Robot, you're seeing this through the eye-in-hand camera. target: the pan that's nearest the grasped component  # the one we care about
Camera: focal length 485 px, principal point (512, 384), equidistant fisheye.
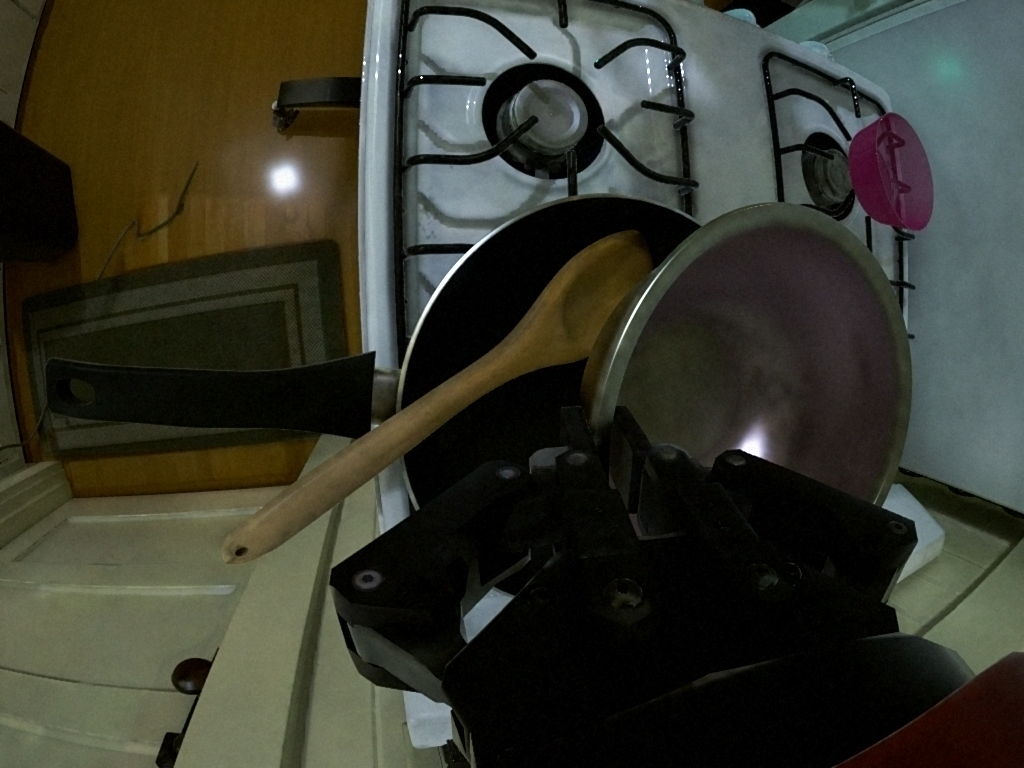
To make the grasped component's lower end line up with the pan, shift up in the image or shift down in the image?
down
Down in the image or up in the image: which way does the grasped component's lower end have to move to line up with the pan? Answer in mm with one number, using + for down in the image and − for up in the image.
24.1
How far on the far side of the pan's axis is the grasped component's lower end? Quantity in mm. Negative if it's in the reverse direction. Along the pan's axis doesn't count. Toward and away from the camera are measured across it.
9.6
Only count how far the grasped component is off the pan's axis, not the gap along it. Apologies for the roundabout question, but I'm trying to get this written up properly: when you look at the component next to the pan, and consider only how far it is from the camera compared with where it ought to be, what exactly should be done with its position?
Move it closer to the camera
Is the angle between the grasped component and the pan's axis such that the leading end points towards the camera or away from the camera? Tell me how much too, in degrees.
away, 3°
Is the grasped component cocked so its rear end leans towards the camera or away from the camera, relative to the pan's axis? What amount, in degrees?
towards, 3°
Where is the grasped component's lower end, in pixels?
(682, 395)
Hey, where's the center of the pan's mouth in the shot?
(624, 417)
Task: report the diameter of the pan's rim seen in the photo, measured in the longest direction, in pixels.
412 px
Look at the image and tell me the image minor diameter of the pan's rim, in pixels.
365 px
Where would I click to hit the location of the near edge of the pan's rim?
(416, 341)
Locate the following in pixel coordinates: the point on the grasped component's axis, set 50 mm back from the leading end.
(737, 413)
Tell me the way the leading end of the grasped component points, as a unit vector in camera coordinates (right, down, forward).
[-0.20, -0.15, 0.97]
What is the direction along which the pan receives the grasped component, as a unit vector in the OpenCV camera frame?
[-0.25, -0.16, 0.96]
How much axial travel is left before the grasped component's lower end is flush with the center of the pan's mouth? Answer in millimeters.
33.6 mm
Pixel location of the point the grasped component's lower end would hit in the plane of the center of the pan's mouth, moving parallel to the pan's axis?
(651, 385)
